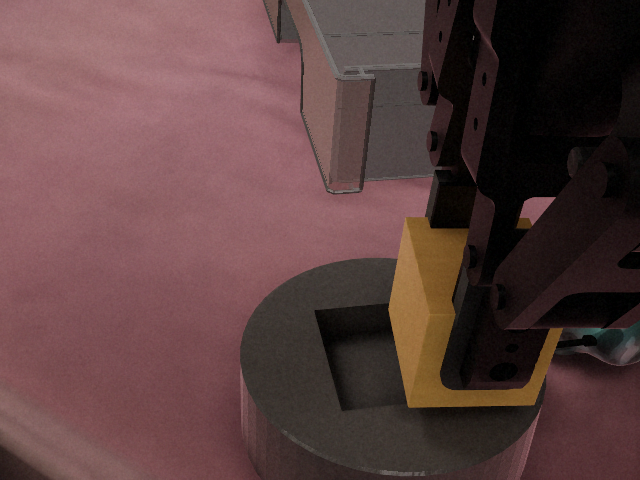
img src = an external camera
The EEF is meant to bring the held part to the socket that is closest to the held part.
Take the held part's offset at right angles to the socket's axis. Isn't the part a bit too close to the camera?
Yes
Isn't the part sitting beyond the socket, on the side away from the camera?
No
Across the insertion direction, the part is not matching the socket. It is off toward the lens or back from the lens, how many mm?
Toward the lens, 9.2 mm.
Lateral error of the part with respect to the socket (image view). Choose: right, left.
Right
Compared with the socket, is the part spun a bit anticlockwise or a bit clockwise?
clockwise
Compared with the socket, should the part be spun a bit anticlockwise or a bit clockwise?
anticlockwise
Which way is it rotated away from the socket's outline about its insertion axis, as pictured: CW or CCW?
CW
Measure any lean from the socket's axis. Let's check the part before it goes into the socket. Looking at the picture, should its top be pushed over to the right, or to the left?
Left
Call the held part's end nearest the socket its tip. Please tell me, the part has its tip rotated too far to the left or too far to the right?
Too far to the left.
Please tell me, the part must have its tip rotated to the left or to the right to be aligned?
To the right.
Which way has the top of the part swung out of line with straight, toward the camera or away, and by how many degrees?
Toward the camera, 3°
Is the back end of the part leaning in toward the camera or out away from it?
toward
